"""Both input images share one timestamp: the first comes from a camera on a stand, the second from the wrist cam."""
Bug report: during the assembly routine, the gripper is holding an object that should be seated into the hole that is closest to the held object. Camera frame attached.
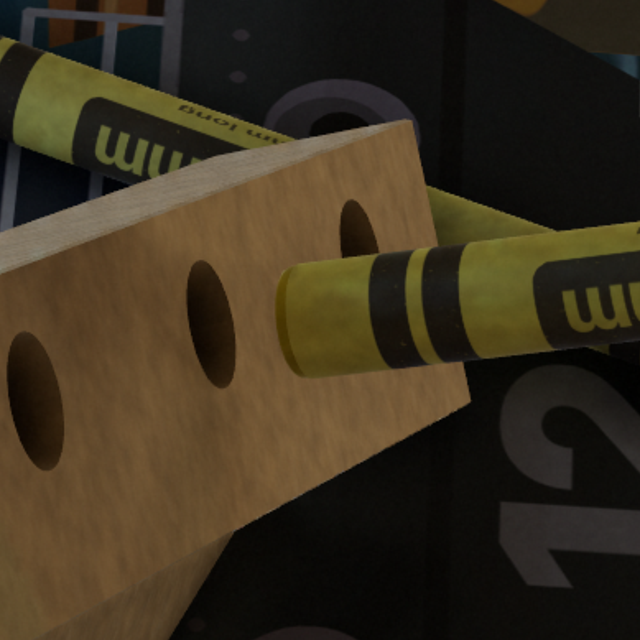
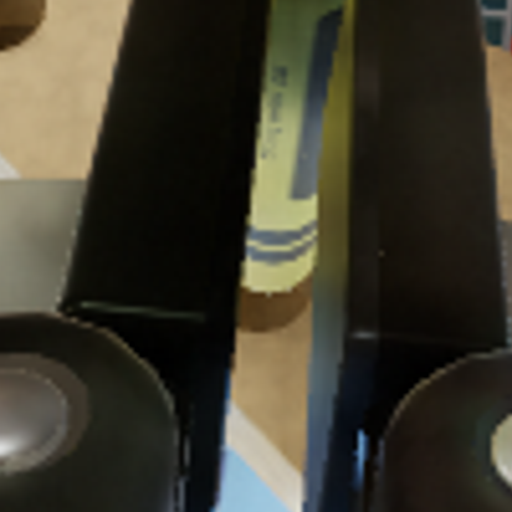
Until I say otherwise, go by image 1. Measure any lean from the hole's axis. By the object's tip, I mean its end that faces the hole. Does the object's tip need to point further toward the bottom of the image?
Yes

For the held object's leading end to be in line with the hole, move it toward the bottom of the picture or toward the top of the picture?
up

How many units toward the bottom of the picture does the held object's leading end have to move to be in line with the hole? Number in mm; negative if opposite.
-0.9

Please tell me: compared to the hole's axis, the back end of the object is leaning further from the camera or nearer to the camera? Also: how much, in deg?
nearer, 2°

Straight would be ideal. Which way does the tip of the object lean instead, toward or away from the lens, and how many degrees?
Away from the lens, 2°

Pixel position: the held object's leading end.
[293, 322]

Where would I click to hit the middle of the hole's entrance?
[211, 324]

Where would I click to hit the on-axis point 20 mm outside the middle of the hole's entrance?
[478, 274]

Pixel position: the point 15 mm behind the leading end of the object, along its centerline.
[495, 298]

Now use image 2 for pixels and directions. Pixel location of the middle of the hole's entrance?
[260, 279]

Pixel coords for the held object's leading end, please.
[268, 248]

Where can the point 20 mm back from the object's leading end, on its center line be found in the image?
[282, 147]

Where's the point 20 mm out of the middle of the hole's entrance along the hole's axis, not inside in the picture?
[256, 190]

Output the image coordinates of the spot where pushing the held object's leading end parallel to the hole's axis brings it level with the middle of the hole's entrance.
[269, 272]

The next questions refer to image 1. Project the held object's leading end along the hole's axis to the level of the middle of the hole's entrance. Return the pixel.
[214, 337]

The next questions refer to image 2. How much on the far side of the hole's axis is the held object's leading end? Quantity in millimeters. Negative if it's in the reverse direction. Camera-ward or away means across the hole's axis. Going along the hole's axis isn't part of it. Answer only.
0.6
